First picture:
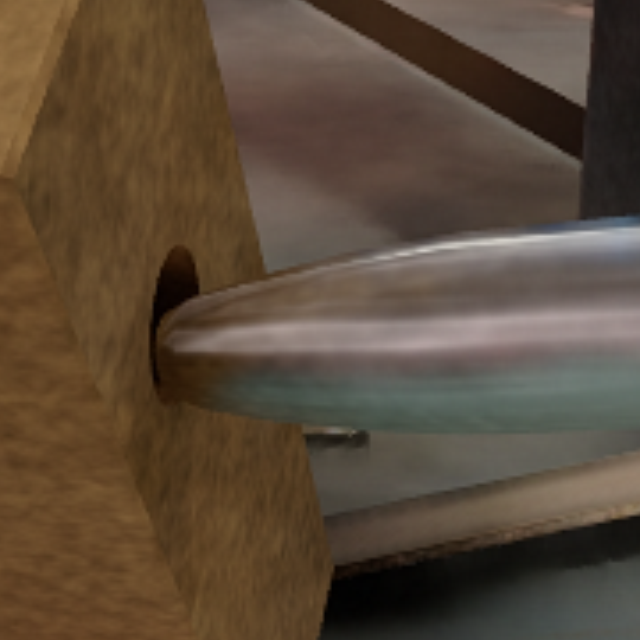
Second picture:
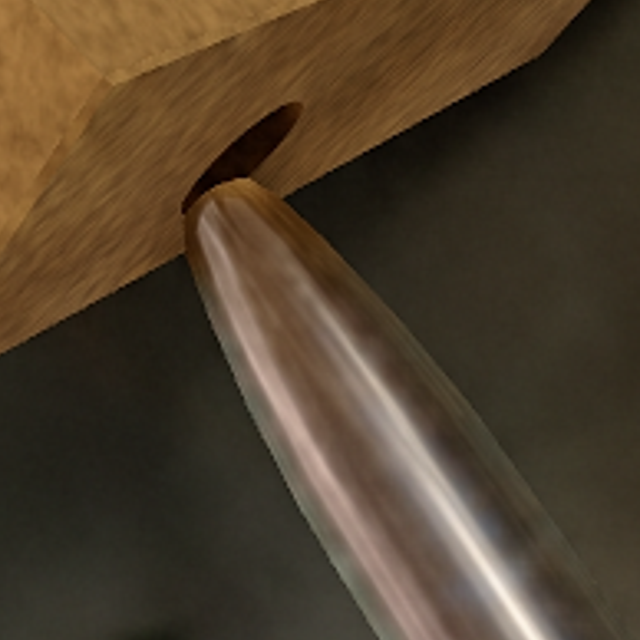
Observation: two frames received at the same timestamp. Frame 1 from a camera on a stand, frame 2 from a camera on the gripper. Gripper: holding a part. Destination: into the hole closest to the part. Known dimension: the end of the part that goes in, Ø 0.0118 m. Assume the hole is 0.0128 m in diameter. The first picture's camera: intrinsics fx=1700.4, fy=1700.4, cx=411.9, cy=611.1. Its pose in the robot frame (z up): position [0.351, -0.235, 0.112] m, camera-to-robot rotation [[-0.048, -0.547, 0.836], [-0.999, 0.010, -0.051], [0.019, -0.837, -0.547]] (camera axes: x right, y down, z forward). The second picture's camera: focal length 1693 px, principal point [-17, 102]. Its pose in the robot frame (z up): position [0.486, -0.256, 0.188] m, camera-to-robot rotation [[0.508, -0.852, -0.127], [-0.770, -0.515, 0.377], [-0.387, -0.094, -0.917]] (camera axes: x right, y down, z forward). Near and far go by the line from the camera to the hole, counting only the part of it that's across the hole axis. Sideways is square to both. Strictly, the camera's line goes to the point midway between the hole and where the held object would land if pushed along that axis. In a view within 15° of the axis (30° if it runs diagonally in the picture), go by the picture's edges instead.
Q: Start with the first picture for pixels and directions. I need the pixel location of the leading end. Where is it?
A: [168, 354]

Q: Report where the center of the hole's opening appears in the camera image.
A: [176, 327]

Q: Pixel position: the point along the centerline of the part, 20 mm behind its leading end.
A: [410, 340]

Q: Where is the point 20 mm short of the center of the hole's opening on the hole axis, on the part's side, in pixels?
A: [426, 351]

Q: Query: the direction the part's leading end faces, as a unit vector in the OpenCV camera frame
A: [-0.93, 0.00, 0.37]

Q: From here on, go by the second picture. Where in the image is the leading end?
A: [214, 198]

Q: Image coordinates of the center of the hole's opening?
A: [242, 158]

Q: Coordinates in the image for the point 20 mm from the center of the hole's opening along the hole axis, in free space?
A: [424, 348]

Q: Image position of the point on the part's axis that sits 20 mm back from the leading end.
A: [352, 410]

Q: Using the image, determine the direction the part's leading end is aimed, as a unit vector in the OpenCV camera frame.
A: [-0.44, -0.75, 0.50]

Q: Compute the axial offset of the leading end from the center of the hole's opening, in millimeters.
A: 1

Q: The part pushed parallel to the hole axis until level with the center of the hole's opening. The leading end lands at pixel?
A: [209, 193]

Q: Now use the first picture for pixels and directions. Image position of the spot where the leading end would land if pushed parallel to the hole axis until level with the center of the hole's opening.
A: [161, 354]

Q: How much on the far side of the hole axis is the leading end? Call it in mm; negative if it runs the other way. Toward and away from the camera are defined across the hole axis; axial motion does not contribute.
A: -3

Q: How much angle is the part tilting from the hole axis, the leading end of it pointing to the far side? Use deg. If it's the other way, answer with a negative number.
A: 12

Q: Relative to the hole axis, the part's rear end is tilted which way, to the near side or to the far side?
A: Near side

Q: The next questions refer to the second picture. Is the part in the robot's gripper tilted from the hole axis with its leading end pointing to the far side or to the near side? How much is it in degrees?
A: 11 deg to the far side

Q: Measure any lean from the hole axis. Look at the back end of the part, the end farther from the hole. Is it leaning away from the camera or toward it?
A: Toward it

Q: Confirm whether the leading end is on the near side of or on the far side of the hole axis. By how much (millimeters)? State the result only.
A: 1 mm to the far side

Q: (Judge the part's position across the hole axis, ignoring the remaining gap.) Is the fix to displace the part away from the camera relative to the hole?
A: No
